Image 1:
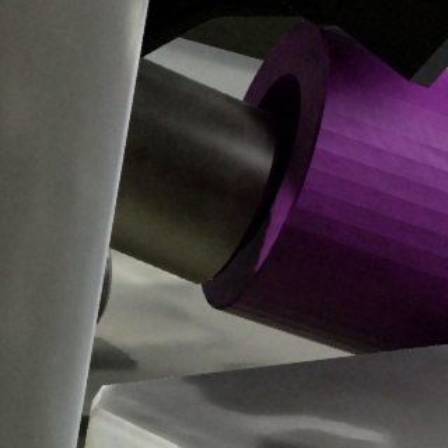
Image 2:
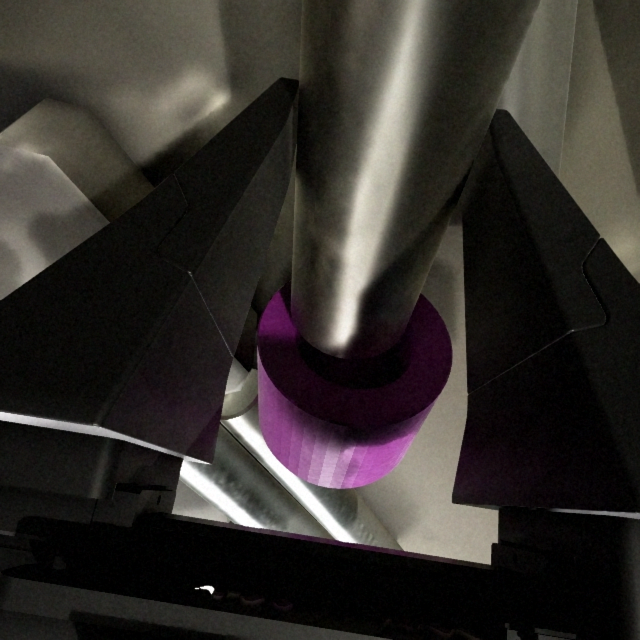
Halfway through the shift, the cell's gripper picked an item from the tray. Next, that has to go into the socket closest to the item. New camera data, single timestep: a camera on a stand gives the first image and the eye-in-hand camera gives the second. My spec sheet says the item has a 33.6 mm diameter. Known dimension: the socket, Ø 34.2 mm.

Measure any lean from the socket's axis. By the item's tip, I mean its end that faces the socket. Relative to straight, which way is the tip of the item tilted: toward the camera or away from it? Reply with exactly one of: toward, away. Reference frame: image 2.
away

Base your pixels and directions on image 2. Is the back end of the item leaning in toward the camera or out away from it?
toward

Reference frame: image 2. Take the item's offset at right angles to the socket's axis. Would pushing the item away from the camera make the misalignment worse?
Yes

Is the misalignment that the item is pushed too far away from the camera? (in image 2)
Yes

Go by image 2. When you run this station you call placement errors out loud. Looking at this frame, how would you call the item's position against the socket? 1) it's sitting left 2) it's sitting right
1

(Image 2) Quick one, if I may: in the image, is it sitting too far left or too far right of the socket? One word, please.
left
